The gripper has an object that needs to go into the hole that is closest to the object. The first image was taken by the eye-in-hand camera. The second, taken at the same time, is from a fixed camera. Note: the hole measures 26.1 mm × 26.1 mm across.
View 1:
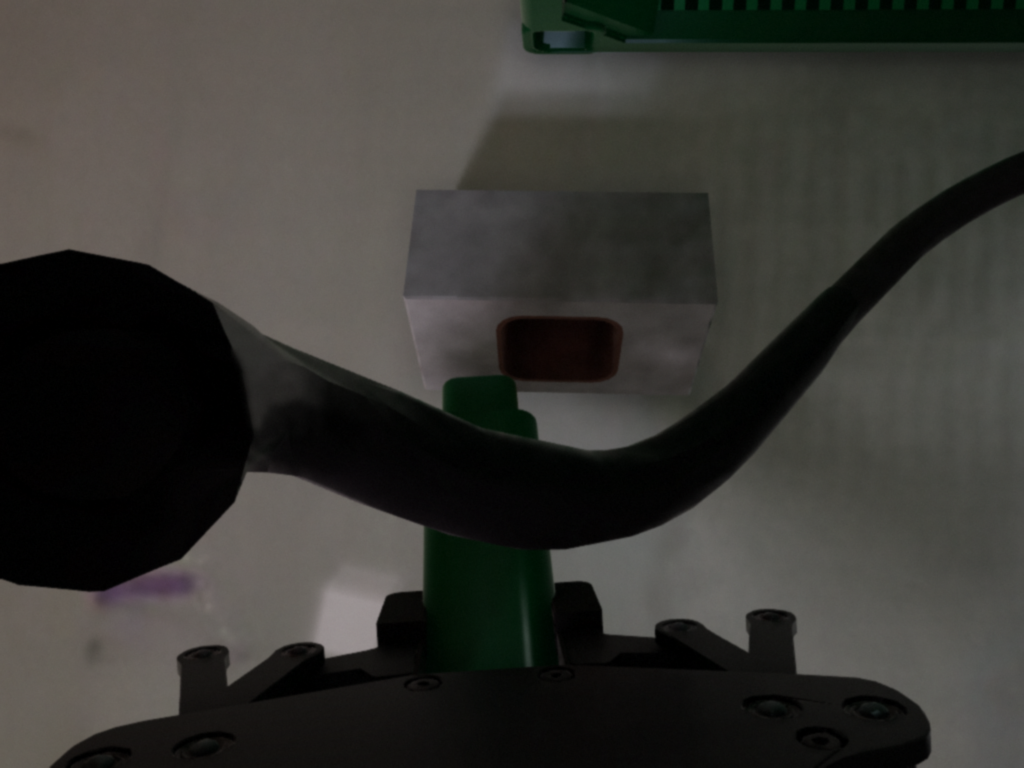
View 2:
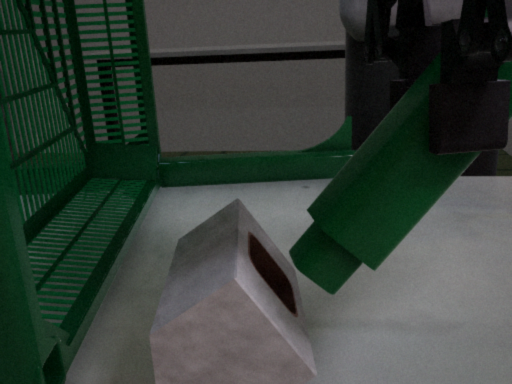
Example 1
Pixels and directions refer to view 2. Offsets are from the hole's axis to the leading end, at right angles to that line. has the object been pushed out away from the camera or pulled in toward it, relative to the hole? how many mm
pulled in toward the camera, 16 mm
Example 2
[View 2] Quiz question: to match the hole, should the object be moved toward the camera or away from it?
Away from it
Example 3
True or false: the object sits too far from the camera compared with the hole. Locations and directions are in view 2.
False
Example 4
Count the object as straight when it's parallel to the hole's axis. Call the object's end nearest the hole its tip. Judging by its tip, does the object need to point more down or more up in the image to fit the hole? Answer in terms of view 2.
up
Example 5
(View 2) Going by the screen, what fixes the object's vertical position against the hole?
Bring it higher
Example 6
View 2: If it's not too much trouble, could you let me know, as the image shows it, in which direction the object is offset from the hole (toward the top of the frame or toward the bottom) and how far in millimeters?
Toward the bottom of the frame, 7 mm
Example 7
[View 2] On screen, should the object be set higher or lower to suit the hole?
higher
